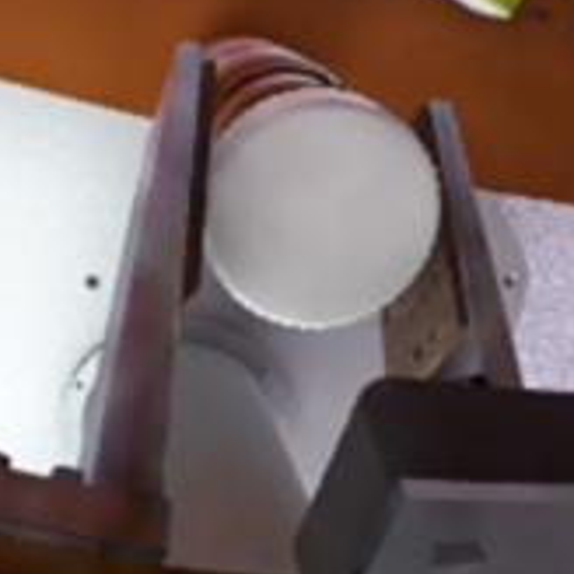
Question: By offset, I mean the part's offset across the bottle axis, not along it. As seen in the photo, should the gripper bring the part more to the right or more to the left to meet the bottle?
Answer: It should bring it more to the right.
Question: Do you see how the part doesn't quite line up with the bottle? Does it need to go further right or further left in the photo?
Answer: It needs to go further right.
